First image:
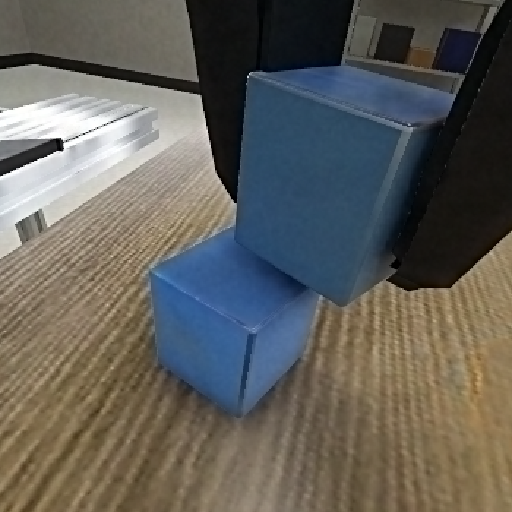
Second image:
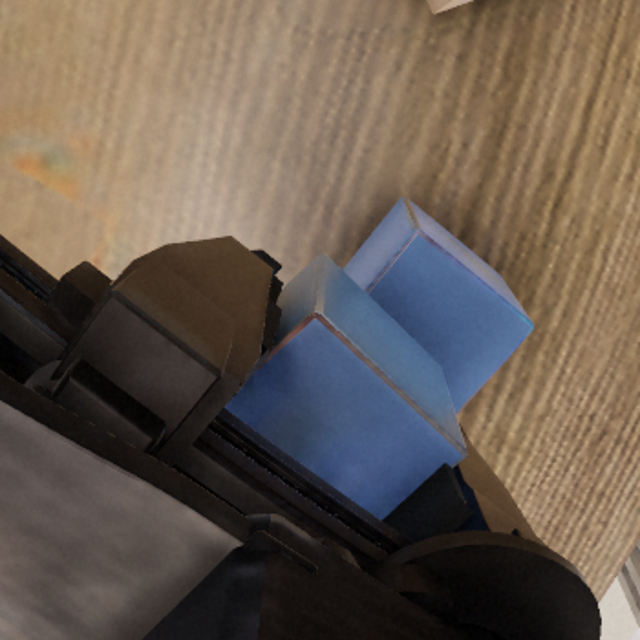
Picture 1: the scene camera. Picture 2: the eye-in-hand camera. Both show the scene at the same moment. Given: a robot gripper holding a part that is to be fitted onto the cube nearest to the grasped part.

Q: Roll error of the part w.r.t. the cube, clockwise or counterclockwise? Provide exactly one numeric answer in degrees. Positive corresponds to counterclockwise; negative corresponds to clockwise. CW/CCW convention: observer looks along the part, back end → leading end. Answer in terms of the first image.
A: -7
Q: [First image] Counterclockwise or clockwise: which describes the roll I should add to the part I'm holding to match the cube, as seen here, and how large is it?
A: Counterclockwise, 7°.
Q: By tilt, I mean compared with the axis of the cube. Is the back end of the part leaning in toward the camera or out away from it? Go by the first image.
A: toward
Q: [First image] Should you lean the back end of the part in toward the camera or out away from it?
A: away
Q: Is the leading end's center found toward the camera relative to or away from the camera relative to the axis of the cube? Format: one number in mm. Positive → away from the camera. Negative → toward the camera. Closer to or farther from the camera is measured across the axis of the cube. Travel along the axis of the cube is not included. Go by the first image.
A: 5
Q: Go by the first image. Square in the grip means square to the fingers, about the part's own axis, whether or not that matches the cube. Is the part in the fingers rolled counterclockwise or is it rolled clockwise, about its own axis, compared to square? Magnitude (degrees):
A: 5 degrees clockwise
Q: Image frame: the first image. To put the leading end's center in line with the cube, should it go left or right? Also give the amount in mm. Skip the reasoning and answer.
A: 18 mm left
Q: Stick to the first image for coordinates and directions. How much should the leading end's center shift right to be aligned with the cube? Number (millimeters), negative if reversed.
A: -18
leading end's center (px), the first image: (325, 250)
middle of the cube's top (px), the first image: (241, 268)
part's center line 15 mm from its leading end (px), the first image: (346, 180)
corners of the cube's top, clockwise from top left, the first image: (141, 267), (232, 223), (331, 268), (254, 333)
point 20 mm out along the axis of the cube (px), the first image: (251, 173)
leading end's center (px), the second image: (321, 366)
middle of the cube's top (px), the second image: (425, 343)
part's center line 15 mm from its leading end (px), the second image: (318, 405)
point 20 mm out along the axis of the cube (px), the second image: (440, 396)
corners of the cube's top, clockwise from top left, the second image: (417, 226), (541, 327), (431, 445), (307, 359)
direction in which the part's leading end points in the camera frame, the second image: [0.06, -0.36, 0.93]
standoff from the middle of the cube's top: 5 mm
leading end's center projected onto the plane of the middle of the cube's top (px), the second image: (322, 353)
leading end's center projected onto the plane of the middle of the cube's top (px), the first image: (320, 270)
